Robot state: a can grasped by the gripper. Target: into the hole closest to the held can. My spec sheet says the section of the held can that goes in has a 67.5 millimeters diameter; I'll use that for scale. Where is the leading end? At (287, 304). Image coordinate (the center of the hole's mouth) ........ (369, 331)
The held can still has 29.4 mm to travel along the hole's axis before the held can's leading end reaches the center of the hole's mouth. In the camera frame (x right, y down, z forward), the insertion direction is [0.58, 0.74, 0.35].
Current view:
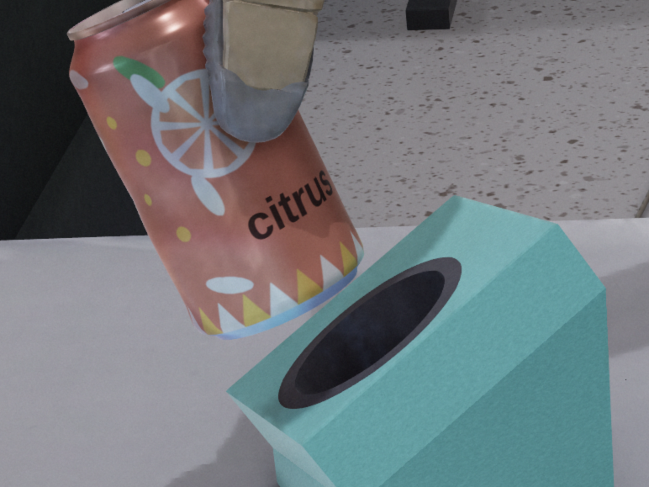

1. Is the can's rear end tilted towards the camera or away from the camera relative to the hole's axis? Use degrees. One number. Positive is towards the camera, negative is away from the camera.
-1

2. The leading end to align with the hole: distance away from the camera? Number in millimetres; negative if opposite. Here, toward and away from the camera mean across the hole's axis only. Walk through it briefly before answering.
Leading end at (287, 304), hole at (369, 331)
Gap along the axis ≈ 29.4 mm
Pushed straight in, it lands at (336, 364)
Its miss has a component of 5.5 px towards the camera
Scale that way ≈ 0.8 px/mm
Offset = 5.5 / 0.8 = 6.9 mm
Final answer: 6.9

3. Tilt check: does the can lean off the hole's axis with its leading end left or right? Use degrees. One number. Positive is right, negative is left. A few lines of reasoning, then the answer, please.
Leading end at (287, 304)
50 mm back along its center line: (227, 180)
If it were straight, that would be at (201, 198)
The difference has a component of 31.1 px right
At about 2.82 px/mm, that's 31.1 / 2.82 = 11.0 mm
Its rear end leans asin(11.0 / 50) = 13° that way, so its leading end points left
Final answer: -13
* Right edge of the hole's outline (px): (442, 273)
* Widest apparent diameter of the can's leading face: 156 px
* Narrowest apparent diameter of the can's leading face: 37 px
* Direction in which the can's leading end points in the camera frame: [0.40, 0.86, 0.31]
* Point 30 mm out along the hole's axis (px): (319, 270)
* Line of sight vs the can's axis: 76 deg
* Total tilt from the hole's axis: 13 deg
